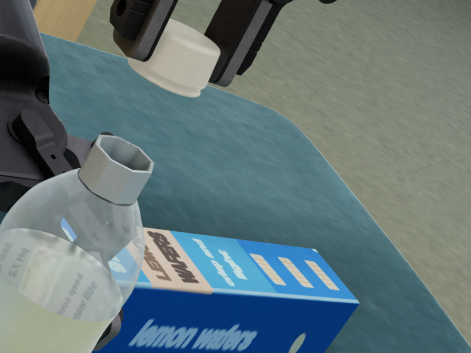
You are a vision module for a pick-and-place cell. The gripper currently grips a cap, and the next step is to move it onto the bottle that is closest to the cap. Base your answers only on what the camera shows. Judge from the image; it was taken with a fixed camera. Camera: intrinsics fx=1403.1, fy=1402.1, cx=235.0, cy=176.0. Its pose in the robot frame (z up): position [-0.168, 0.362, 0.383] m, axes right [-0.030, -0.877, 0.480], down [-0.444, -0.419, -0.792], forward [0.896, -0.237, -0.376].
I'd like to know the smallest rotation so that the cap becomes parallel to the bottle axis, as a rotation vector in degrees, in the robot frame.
[2, -6, 0]

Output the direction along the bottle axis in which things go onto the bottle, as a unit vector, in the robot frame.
[0.00, 0.00, -1.00]
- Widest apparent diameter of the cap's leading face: 80 px
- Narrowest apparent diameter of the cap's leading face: 20 px
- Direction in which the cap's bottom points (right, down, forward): [-0.45, 0.85, 0.29]

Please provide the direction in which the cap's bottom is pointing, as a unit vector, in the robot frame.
[-0.11, -0.03, -0.99]
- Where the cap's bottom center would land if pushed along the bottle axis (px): [122, 149]
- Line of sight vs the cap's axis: 76 deg

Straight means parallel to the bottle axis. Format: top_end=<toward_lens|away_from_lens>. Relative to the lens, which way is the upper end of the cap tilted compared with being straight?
top_end=away_from_lens

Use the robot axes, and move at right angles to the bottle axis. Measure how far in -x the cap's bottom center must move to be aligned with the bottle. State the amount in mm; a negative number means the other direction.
2
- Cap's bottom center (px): [163, 77]
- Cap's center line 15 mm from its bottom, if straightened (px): [182, 44]
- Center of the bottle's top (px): [125, 153]
